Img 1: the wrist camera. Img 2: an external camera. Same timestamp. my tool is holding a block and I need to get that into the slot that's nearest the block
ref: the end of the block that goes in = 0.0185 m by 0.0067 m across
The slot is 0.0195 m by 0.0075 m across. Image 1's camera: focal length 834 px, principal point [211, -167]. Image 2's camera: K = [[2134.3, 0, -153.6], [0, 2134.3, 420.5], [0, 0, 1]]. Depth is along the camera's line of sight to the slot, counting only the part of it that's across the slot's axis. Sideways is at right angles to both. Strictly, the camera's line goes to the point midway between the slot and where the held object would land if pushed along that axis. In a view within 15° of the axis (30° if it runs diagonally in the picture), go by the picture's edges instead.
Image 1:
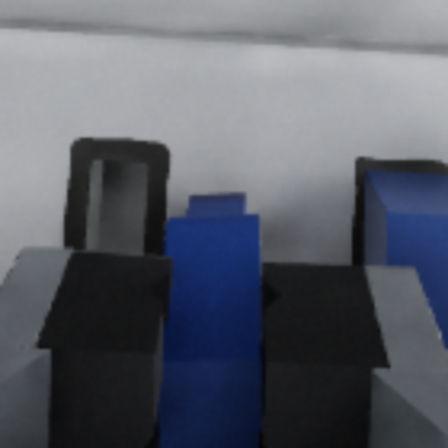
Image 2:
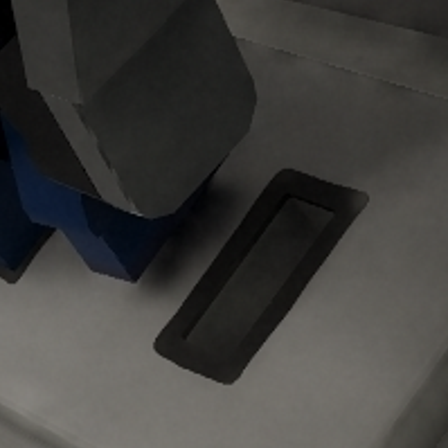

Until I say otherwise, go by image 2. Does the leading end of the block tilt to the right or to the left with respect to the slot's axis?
Left
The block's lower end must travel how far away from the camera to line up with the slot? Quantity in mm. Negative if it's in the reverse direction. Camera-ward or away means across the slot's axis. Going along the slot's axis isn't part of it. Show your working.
Image 2: leading end at [160, 211], slot at [257, 274]
Image 1: leading end at [221, 273], slot at [113, 243]
Let g be the gap along the axis, d the offset away from image 2's camera, and s the offset to the right in image 2
s ≈ -3.4 mm
In image 2 it looks 11.8 mm out along the axis: 0.7 g + 0.72 d + 0.01 s = 11.8
In image 1 it looks 12.9 mm across the axis (right is positive): 1.0 d + 0.05 s = 12.9
Solving: g = 3.5 mm, d = 13.1 mm
Answer: -13.1
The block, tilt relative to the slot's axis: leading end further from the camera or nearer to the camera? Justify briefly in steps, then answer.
If it were straight, the block would be seen about 47° from end-on
It's seen about 49° from end-on
Its rear end leans 49 - 47 = 2° further from the camera, so its leading end points nearer to the camera
Answer: Nearer
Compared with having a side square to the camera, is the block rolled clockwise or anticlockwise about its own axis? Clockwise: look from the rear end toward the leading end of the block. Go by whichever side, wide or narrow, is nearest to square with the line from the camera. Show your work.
Across its leading end, its midline runs from [112, 277] to [207, 146]
Square to the camera, that would run from [88, 259] to [233, 161]
So it's rolled about 30° anticlockwise
Answer: Anticlockwise
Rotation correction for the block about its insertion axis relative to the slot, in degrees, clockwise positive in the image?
+6
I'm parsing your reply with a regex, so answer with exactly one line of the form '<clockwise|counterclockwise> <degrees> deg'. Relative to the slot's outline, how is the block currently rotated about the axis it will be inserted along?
counterclockwise 6 deg
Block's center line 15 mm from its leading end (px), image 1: [216, 345]
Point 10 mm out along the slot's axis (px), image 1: [99, 274]
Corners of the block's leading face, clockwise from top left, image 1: [189, 194], [246, 192], [254, 354], [197, 355]
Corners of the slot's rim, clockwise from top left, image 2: [285, 191], [338, 210], [228, 361], [178, 338]
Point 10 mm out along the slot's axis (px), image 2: [213, 221]
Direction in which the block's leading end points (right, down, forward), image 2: [0.52, 0.57, 0.64]
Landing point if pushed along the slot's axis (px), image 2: [176, 229]
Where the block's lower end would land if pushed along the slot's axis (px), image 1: [222, 262]
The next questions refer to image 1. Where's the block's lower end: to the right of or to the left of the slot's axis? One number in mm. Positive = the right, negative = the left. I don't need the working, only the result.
13.4
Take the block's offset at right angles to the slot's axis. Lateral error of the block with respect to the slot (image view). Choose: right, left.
Right
